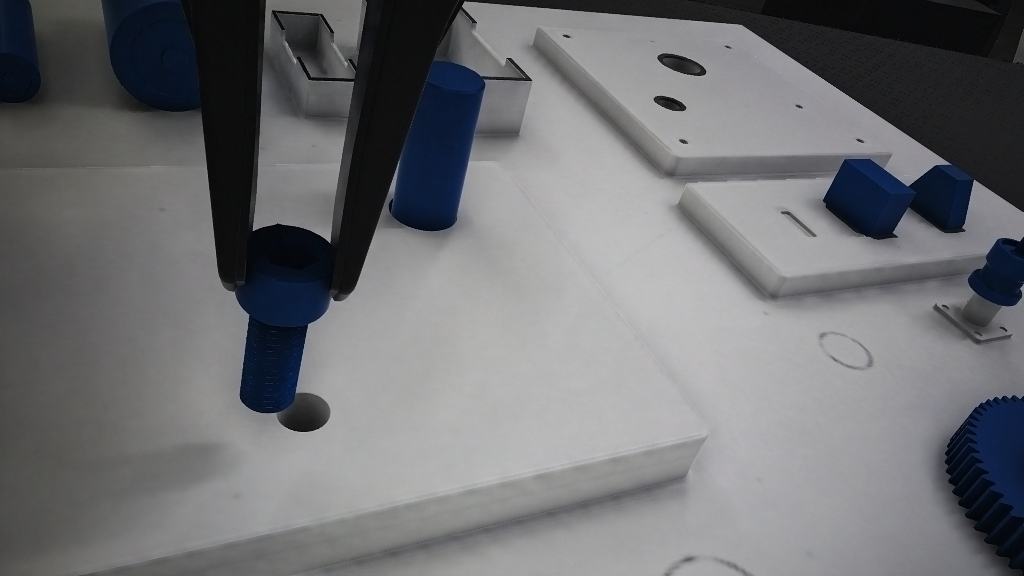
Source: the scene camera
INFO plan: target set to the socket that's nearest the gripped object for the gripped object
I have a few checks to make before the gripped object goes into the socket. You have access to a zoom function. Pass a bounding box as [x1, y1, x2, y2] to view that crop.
[100, 196, 480, 576]
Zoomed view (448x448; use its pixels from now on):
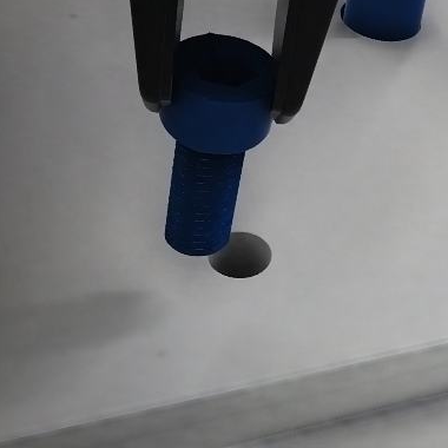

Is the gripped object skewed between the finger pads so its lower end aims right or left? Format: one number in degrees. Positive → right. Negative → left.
-2

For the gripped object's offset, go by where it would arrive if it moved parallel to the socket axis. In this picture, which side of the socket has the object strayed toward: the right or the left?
It has strayed toward the left.

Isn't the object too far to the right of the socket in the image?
No

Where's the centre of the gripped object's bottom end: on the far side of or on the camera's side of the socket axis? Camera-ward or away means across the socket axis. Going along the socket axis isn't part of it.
Camera's side
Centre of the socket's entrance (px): (239, 253)
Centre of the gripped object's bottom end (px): (197, 235)
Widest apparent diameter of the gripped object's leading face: 65 px
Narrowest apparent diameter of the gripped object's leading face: 46 px
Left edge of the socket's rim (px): (207, 252)
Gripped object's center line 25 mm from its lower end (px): (223, 86)
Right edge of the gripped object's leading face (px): (229, 238)
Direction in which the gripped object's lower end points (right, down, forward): [-0.30, 0.76, 0.58]
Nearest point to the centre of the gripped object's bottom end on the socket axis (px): (246, 192)
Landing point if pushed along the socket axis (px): (192, 297)
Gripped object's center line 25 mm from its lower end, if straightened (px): (208, 82)
